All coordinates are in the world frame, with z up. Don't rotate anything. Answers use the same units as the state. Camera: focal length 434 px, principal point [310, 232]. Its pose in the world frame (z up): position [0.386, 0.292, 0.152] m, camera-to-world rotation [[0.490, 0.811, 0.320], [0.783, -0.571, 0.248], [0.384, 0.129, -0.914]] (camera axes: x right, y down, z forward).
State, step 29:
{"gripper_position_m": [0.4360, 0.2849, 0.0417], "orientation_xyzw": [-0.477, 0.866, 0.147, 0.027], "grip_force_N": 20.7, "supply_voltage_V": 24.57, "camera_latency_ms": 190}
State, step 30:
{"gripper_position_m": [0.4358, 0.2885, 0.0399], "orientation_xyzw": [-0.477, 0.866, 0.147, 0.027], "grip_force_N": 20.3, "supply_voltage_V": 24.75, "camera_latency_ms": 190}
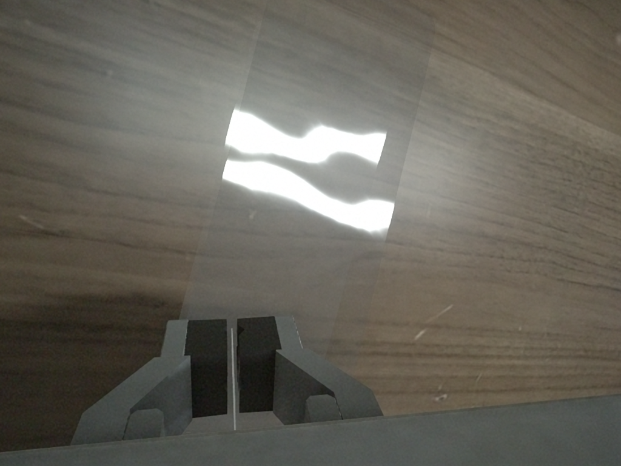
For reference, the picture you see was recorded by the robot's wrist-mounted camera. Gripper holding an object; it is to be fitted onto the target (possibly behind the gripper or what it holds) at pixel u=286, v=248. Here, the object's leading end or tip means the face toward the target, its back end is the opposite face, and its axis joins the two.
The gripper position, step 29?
[0.4360, 0.2849, 0.0417]
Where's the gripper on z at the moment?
0.0399
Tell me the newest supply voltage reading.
24.75 V
